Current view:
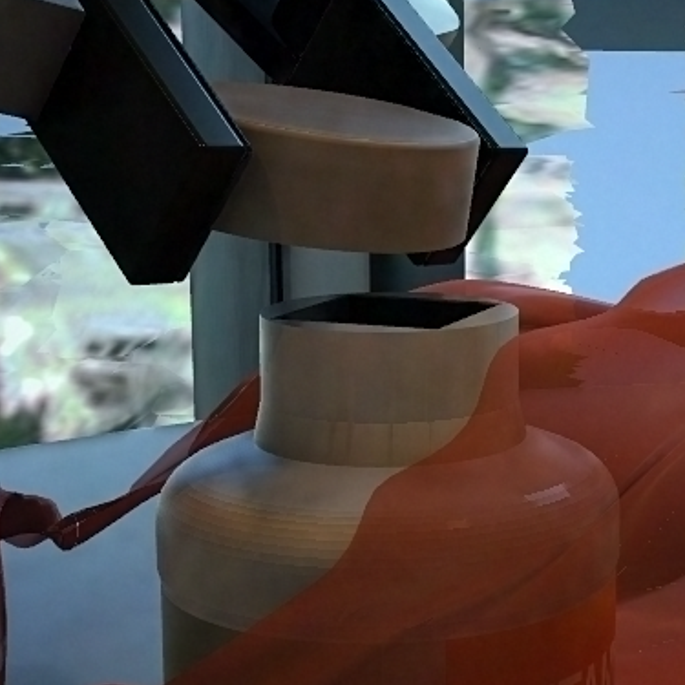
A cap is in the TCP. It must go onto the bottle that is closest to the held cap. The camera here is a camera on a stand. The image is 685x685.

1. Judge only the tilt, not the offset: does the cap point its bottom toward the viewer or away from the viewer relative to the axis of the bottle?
away
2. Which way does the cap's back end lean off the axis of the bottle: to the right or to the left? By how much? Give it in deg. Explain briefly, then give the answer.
Bottom at (307, 213)
10 mm back along its center line: (317, 133)
If it were straight, that would be at (306, 131)
The difference has a component of 11.5 px to the right
At about 8.33 px/mm, that's 11.5 / 8.33 = 1.4 mm
Its back end leans asin(1.4 / 10) = 8° that way, so its bottom points to the left
Answer: right, 8°
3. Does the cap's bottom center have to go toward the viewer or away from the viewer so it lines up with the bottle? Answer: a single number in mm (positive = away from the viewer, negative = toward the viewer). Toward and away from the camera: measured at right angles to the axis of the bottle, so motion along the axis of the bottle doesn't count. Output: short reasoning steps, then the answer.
Bottom at (307, 213), bottle at (390, 310)
Gap along the axis ≈ 11.0 mm
Pushed straight on, it lands at (308, 301)
Its miss has a component of 10.3 px away from the viewer
Scale that way ≈ 1.26 px/mm
Offset = 10.3 / 1.26 = 8.2 mm
Answer: -8.2
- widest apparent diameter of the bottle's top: 258 px
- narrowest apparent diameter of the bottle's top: 40 px
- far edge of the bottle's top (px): (387, 291)
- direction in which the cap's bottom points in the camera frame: [-0.16, 0.96, 0.22]
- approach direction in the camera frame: [-0.01, 0.99, 0.15]
